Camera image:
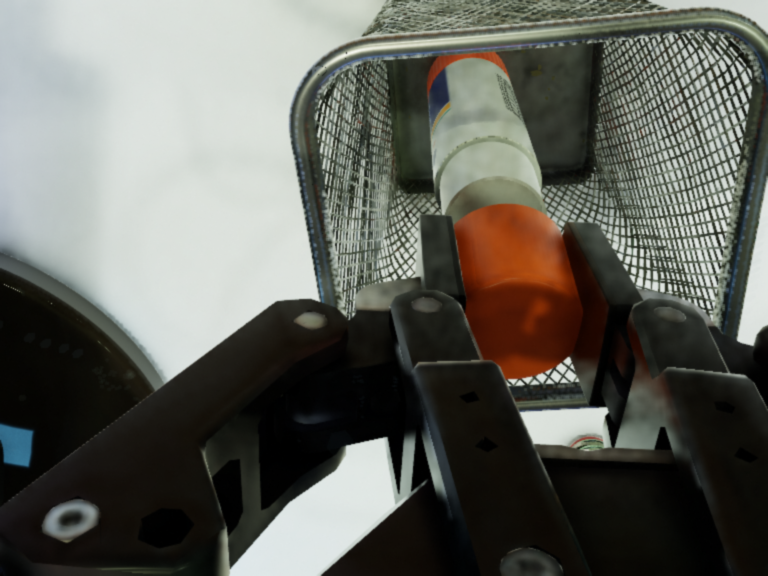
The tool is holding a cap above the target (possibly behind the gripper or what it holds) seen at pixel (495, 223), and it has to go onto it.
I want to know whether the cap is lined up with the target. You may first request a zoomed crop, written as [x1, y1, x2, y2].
[340, 160, 590, 410]
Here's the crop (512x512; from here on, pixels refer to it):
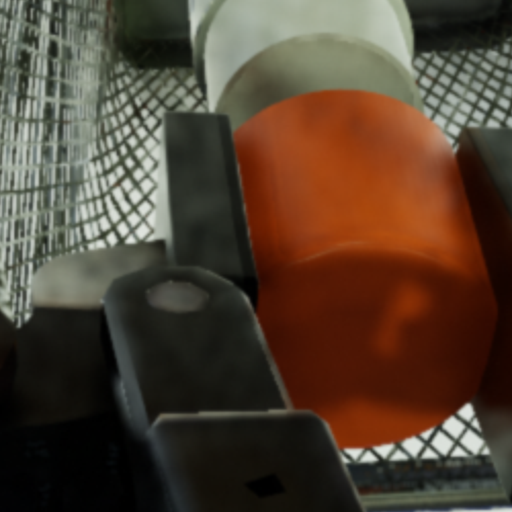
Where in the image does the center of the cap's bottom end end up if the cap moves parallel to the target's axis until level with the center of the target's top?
(320, 142)
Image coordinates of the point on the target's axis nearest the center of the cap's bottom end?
(328, 183)
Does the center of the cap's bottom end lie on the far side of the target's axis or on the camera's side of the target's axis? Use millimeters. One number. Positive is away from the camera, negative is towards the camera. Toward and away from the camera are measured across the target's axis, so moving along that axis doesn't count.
2
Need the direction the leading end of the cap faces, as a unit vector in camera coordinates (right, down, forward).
[0.01, -0.62, 0.78]
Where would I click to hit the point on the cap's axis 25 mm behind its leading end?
(358, 352)
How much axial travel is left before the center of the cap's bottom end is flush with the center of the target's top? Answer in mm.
12 mm
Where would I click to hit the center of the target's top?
(317, 130)
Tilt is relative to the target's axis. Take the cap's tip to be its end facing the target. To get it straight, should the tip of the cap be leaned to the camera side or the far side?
Lean it 4.9° to the far side.
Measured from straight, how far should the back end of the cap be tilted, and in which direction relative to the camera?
4.9°, toward the camera
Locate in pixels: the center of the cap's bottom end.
(330, 196)
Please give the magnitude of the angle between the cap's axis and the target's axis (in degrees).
4.9°
